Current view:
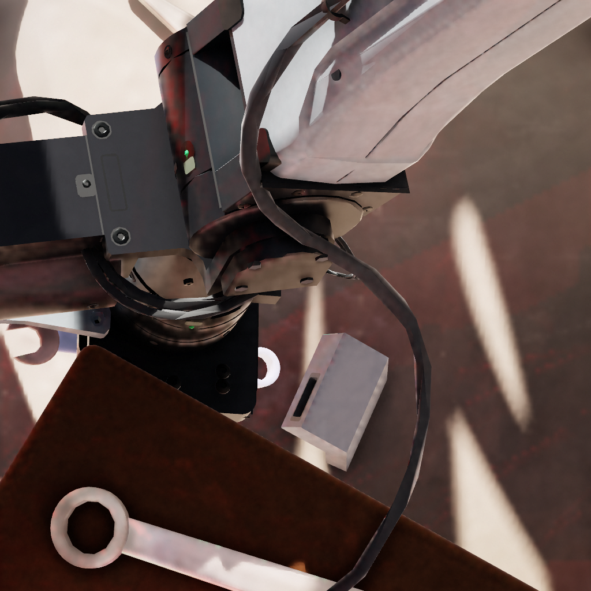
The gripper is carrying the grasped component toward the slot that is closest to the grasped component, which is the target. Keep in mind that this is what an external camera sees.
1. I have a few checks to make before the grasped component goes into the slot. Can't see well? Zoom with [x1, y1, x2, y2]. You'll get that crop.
[240, 320, 360, 440]
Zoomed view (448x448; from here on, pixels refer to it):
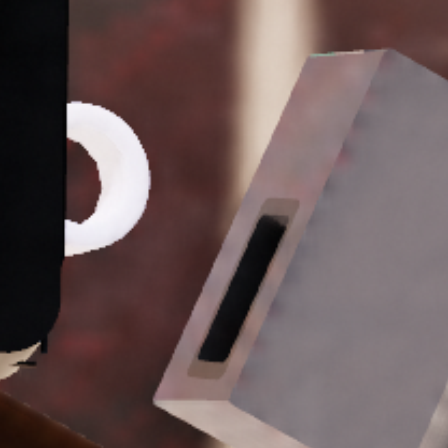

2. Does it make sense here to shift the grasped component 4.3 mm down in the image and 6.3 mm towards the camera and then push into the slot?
Not yet. Swing the grasped component's back end 20 degrees up in the image and 5 degrees away from the camera, pivoting on its leading end. Turn it 11 degrees clockwise, as seen from its back end. Then make that move, and slide it straight in.

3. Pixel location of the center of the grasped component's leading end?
(138, 187)

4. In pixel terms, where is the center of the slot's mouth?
(243, 288)

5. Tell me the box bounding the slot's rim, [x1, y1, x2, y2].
[194, 213, 292, 362]

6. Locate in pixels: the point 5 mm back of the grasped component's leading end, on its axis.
(100, 182)

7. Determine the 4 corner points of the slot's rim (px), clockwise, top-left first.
(260, 215), (292, 213), (225, 362), (194, 362)

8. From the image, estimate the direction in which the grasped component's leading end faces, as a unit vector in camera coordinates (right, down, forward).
[0.90, 0.13, 0.43]

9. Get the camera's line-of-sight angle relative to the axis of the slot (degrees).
68 degrees

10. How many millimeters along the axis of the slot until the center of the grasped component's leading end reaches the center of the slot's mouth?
15.1 mm

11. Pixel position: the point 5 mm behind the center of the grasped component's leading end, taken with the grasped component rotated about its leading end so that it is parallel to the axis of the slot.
(103, 167)

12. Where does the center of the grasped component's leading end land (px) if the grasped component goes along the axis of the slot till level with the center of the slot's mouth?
(243, 245)
